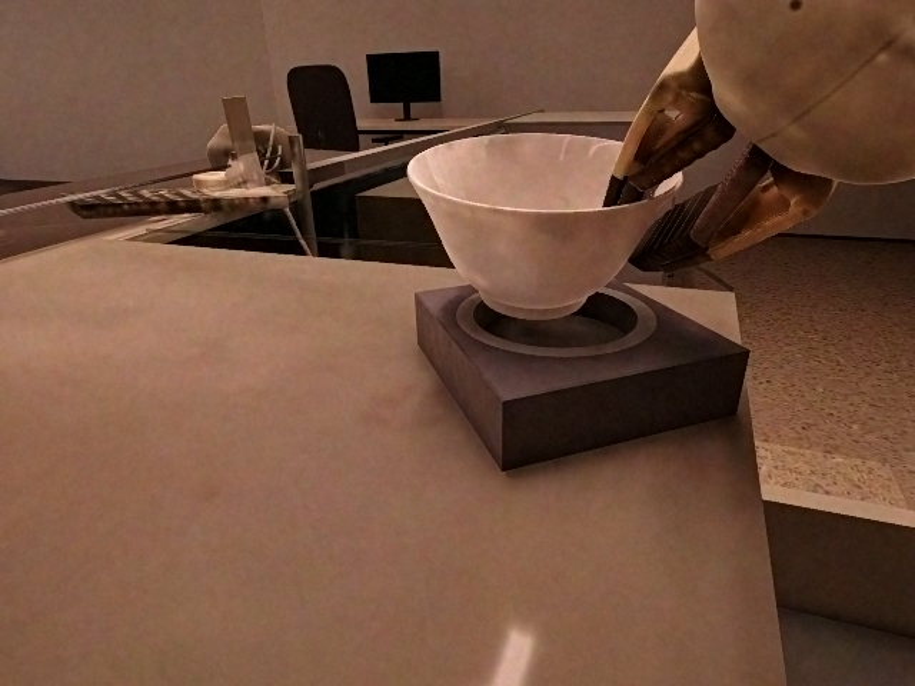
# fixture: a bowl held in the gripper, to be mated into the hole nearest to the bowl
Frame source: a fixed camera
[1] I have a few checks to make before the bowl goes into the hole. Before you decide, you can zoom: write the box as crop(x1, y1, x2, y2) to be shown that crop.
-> crop(390, 90, 730, 430)
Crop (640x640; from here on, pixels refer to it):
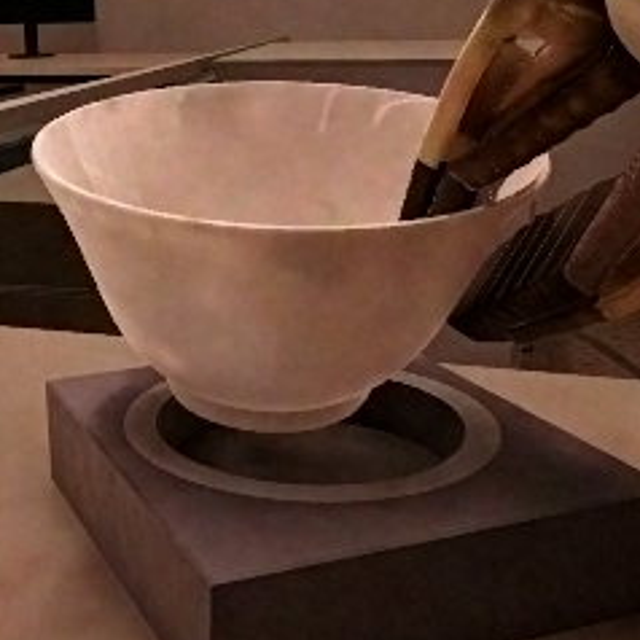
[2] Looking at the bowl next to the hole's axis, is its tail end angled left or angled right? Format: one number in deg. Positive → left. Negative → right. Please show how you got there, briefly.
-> Leading end at [267, 382]
50 mm back along its center line: [279, 210]
If it were straight, that would be at [272, 203]
The difference has a component of 7.4 px right
At about 3.88 px/mm, that's 7.4 / 3.88 = 1.9 mm
Its tail end leans asin(1.9 / 50) = 2° that way, so its leading end points left
Answer: -2
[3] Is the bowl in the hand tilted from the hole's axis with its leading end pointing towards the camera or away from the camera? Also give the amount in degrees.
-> 8° away
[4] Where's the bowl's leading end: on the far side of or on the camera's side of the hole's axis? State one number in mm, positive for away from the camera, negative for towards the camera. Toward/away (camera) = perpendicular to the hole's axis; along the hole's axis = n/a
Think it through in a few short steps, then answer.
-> Leading end at [267, 382], hole at [307, 419]
Gap along the axis ≈ 6.2 mm
Pushed straight in, it lands at [266, 402]
Its miss has a component of 15.4 px away from the camera
Scale that way ≈ 1.32 px/mm
Offset = 15.4 / 1.32 = 11.7 mm
Answer: 11.7
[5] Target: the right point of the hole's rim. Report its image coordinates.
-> [464, 424]
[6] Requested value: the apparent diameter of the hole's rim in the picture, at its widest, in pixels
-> 310
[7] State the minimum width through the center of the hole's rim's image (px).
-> 116
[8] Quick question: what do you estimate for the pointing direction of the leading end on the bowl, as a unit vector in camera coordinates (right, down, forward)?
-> [0.01, 0.84, 0.55]
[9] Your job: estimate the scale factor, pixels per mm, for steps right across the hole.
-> 3.7
